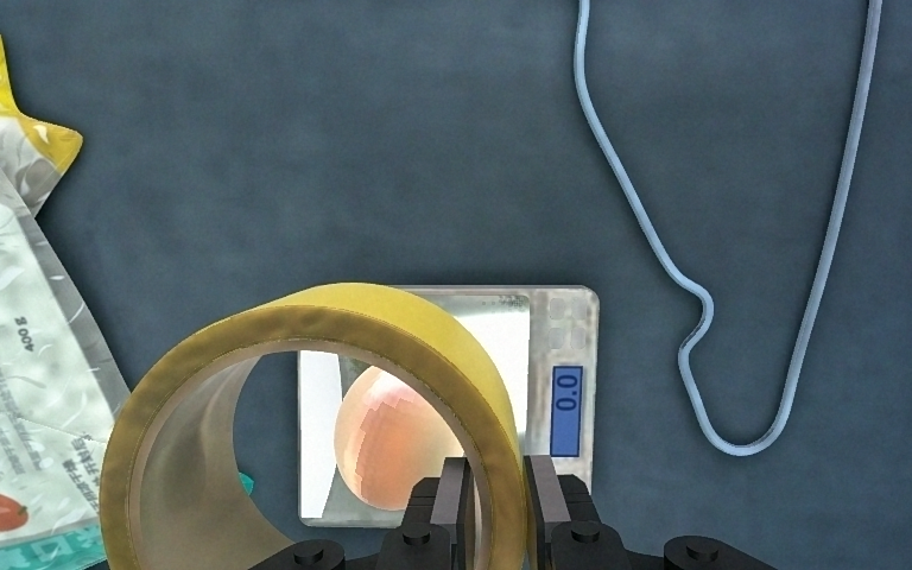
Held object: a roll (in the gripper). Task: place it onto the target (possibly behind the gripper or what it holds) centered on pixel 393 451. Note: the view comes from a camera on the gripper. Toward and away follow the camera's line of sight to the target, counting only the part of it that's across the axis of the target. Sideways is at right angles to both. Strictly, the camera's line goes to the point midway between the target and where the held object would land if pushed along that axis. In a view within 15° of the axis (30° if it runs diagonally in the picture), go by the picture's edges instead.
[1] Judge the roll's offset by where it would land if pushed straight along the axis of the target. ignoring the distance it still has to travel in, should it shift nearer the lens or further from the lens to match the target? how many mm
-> further from the lens, 2.8 mm

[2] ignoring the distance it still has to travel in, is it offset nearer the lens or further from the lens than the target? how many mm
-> nearer the lens, 2.8 mm

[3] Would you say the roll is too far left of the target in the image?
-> Yes

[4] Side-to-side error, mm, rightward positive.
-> -12.2 mm

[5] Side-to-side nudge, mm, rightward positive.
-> 12.2 mm
